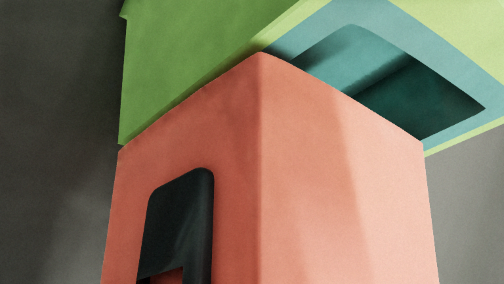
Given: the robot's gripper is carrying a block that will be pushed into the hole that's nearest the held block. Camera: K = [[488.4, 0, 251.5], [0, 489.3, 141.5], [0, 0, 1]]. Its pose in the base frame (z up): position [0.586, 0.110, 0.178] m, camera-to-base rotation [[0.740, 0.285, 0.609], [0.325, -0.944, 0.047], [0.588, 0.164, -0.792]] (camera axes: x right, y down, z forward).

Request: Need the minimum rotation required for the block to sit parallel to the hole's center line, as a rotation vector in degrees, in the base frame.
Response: [-2, 2, 3]
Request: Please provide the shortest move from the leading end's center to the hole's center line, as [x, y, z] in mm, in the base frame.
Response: [14.5, 8.1, 11.6]
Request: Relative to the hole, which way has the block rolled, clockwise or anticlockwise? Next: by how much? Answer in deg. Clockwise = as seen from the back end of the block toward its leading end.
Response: 0°
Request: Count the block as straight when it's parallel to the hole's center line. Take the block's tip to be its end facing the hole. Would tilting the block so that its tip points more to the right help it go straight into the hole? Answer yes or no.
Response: no
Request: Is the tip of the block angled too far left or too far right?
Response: Too far right
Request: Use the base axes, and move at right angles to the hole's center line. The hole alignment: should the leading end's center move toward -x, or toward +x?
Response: +x
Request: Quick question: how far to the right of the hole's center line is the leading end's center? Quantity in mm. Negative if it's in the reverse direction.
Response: -20.1
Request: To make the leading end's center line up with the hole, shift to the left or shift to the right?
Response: Right
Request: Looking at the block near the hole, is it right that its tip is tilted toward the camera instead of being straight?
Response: No
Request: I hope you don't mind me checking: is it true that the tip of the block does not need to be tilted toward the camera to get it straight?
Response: No
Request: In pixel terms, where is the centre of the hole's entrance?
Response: (332, 124)
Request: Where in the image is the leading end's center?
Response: (265, 146)
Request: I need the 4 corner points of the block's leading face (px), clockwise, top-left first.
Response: (114, 150), (267, 38), (423, 141), (264, 207)
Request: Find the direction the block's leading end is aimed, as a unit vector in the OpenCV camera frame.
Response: [0.01, -0.86, 0.51]
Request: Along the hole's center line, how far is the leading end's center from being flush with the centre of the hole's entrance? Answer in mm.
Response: 5.6 mm
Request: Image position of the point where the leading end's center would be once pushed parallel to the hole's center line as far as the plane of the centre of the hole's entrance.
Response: (264, 129)
